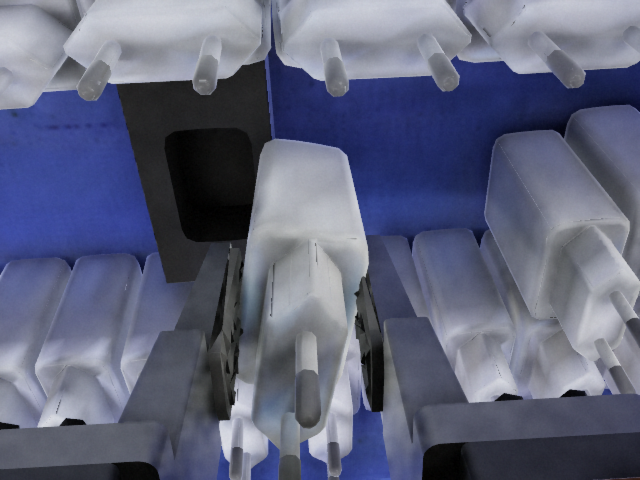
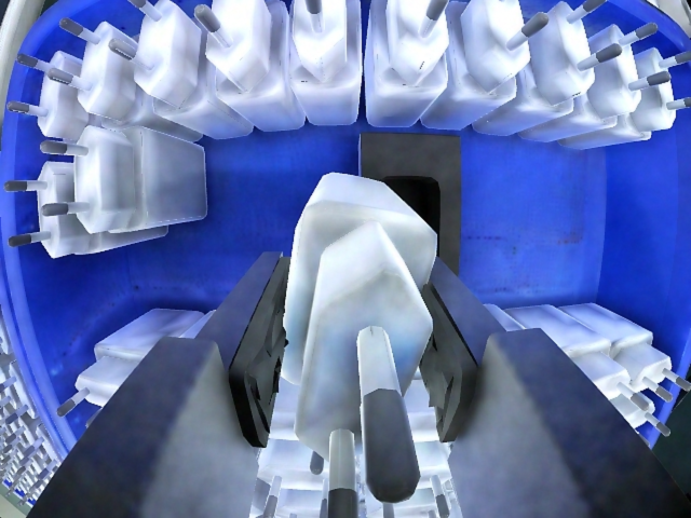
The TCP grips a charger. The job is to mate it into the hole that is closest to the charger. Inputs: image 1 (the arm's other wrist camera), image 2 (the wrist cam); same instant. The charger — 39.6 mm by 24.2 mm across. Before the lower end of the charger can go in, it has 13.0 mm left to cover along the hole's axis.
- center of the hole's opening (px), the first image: (215, 188)
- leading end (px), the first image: (296, 206)
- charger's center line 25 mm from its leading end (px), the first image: (296, 249)
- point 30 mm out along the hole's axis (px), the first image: (206, 251)
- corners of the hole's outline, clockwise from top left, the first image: (160, 131), (249, 126), (262, 238), (184, 243)
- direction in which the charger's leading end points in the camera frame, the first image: [-0.04, -0.47, 0.88]
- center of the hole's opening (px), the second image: (409, 227)
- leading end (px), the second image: (346, 233)
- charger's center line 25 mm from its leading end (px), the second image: (347, 259)
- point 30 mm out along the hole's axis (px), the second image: (428, 236)
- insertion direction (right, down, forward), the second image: [0.01, -0.18, 0.98]
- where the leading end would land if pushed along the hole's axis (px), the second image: (346, 229)
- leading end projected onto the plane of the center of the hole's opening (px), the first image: (294, 182)
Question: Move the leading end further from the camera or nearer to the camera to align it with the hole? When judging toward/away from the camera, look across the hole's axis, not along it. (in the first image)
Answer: further
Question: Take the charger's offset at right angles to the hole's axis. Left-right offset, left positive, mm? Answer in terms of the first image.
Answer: -23.9 mm
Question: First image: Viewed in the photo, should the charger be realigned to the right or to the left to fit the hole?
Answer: Left
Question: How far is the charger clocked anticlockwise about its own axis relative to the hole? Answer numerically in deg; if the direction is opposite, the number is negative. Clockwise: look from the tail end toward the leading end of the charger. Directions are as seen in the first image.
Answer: -12
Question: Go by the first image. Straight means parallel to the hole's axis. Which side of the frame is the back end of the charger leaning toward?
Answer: Left
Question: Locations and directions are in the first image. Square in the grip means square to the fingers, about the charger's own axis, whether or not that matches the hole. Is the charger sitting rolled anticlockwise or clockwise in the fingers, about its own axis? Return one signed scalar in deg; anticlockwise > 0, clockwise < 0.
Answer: -12
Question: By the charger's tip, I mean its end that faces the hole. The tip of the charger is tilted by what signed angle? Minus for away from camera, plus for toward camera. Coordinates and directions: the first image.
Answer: -10°
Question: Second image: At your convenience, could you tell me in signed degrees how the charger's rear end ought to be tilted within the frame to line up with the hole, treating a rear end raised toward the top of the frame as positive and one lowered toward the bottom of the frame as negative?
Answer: +10°
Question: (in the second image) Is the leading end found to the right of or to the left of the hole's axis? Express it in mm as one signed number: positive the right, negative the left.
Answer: -24.1
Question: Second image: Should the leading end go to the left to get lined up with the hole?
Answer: no
